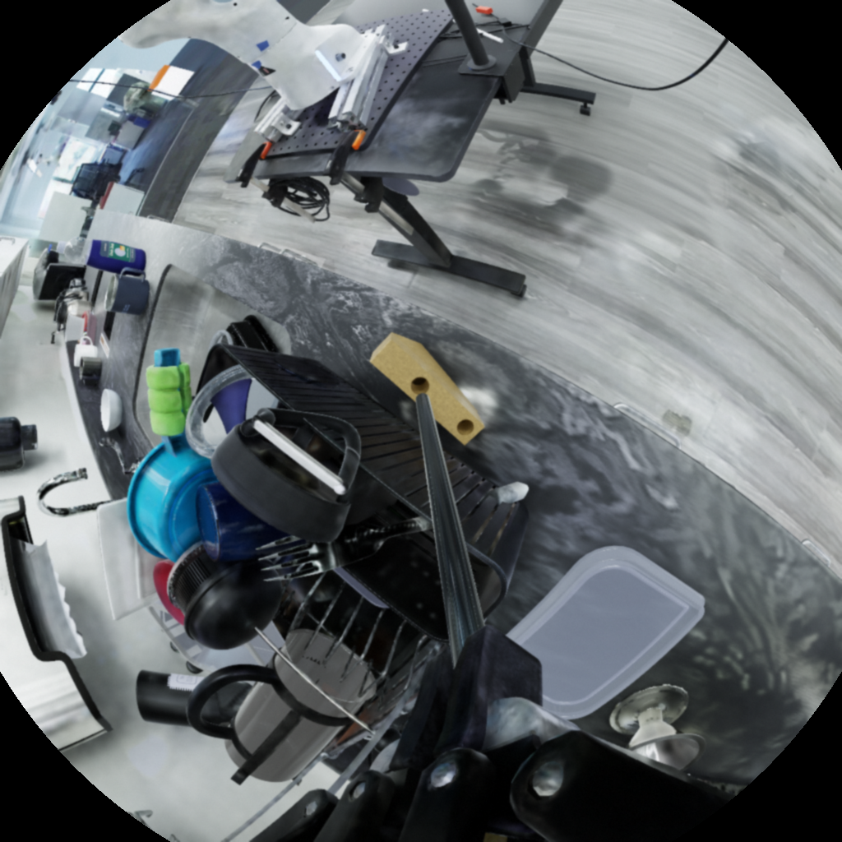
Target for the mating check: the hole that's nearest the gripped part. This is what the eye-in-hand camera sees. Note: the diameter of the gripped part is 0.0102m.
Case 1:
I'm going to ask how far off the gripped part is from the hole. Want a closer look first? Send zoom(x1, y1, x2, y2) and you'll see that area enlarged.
zoom(390, 350, 490, 450)
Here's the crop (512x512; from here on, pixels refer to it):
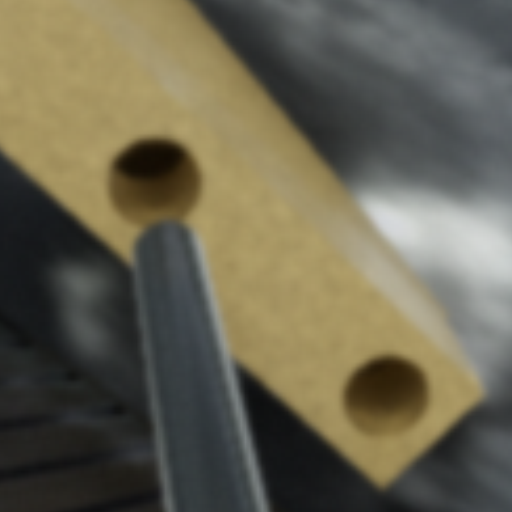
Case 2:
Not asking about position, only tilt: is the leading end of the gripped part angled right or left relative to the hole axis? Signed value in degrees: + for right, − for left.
0
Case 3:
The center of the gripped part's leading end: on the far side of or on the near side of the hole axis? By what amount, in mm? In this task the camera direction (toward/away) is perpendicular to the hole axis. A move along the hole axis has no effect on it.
far side, 6.9 mm
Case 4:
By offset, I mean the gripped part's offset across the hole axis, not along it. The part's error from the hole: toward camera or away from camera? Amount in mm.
Away from camera, 6.9 mm.
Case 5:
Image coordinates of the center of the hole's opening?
(154, 183)
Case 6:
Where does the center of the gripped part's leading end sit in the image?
(167, 254)
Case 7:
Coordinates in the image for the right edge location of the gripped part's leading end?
(202, 247)
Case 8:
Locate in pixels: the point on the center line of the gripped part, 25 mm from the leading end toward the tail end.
(180, 322)
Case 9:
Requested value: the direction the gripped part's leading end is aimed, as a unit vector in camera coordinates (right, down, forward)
[-0.06, -0.40, 0.91]
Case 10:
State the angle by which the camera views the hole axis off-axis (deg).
18°
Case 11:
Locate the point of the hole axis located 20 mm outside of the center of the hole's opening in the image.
(163, 229)
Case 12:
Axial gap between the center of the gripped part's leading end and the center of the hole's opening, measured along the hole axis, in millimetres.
11.3 mm
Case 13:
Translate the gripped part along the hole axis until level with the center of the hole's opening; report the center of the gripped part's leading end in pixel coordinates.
(162, 227)
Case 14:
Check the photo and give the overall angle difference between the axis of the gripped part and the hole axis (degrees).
0°
